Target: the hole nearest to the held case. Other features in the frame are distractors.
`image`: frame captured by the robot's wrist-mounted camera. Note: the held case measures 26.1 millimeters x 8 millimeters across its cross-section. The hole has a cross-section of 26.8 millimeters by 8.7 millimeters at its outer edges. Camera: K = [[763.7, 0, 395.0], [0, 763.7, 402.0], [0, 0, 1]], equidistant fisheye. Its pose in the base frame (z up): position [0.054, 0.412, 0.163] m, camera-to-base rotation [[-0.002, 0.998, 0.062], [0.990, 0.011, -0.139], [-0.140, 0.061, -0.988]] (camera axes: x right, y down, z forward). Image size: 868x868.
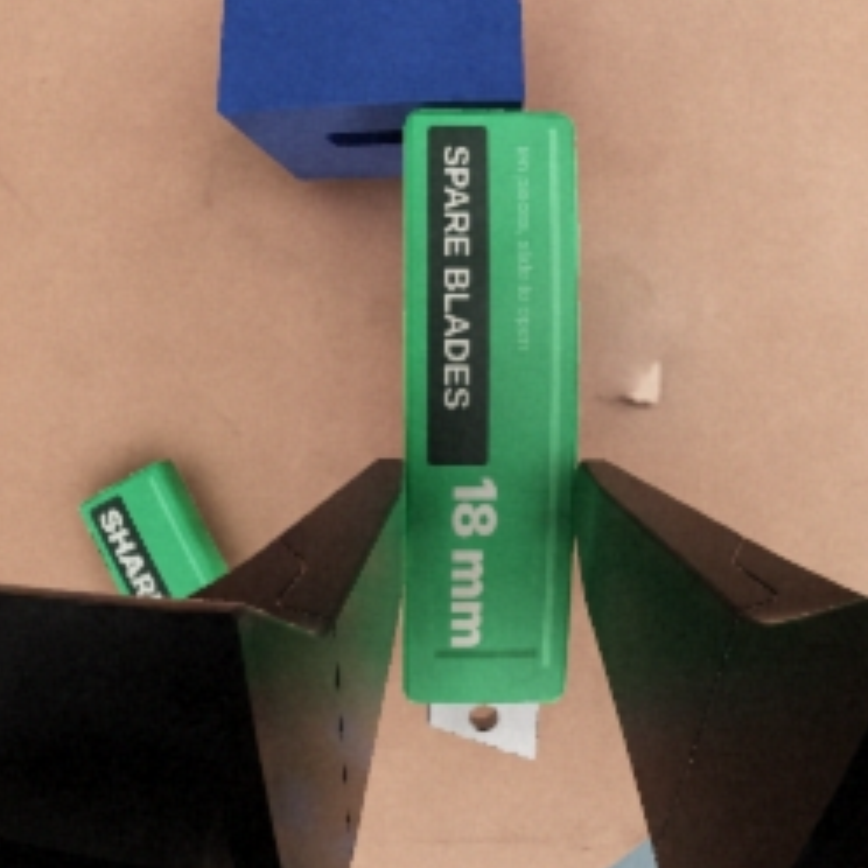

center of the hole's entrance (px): [403, 137]
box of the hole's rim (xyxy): [323, 128, 480, 146]
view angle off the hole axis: 73.7°
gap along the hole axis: 1.1 mm
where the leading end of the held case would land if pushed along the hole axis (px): [489, 108]
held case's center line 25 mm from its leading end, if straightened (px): [491, 272]
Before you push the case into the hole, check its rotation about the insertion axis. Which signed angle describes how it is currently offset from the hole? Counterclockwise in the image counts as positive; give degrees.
-5.6°
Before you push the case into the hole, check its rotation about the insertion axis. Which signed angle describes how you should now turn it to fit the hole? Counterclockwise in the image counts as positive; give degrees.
+5.6°
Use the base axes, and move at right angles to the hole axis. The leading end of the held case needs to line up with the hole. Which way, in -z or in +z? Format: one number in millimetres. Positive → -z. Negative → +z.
+15.2
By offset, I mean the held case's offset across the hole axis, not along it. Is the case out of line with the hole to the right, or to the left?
right
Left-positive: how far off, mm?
-14.2 mm
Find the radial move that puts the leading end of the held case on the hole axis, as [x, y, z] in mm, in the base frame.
[0.0, -15.4, -15.2]
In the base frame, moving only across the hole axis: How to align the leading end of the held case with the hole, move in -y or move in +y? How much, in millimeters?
15.4 mm -y
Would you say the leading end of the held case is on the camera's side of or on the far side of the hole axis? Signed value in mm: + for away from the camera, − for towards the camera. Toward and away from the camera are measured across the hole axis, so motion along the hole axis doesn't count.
-16.4
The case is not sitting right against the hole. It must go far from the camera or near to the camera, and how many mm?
Far from the camera, by 16.4 mm.
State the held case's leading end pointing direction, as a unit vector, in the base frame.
[-1.00, 0.00, -0.01]
